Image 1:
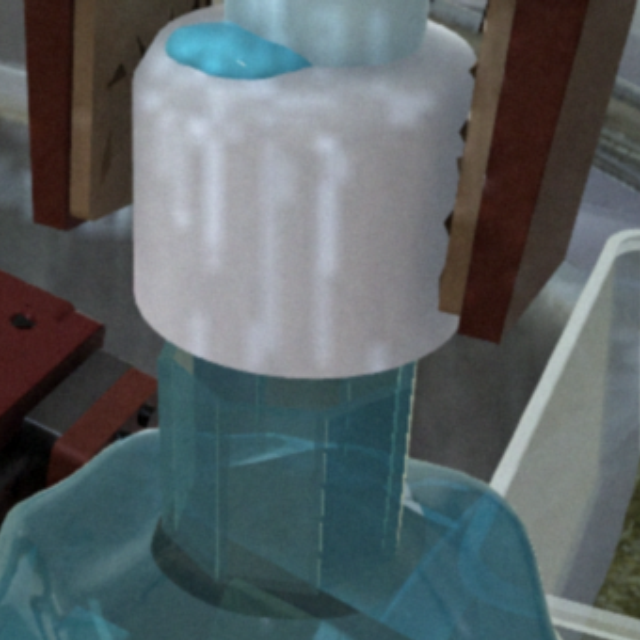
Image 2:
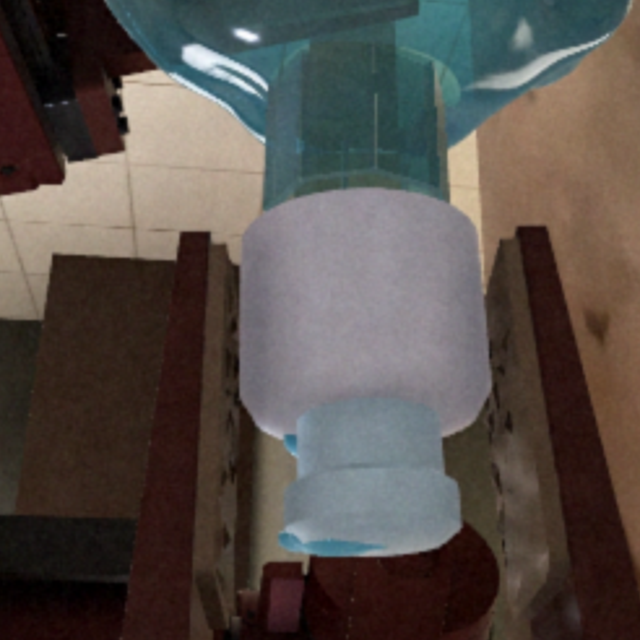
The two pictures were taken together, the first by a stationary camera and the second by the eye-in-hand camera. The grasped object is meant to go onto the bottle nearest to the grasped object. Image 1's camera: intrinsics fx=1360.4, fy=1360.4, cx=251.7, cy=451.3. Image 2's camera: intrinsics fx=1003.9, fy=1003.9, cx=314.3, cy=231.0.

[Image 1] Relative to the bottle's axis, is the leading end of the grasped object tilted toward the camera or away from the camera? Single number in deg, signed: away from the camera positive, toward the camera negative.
+1
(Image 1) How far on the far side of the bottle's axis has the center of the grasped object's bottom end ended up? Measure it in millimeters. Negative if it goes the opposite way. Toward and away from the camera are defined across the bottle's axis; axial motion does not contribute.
+1
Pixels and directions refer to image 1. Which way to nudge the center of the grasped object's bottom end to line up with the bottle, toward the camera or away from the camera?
toward
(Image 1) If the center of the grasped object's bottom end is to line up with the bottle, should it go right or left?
left
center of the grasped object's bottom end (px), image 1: [299, 289]
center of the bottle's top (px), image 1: [290, 347]
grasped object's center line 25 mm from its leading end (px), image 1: [316, 24]
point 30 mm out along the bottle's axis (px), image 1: [301, 34]
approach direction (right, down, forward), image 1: [-0.01, 0.82, 0.57]
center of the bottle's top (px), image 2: [358, 216]
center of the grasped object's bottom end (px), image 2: [359, 247]
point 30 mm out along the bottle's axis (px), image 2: [360, 434]
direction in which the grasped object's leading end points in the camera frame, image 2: [-0.02, -0.89, 0.46]
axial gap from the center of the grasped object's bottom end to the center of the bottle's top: 5 mm
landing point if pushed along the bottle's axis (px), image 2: [358, 210]
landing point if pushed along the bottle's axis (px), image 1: [297, 339]
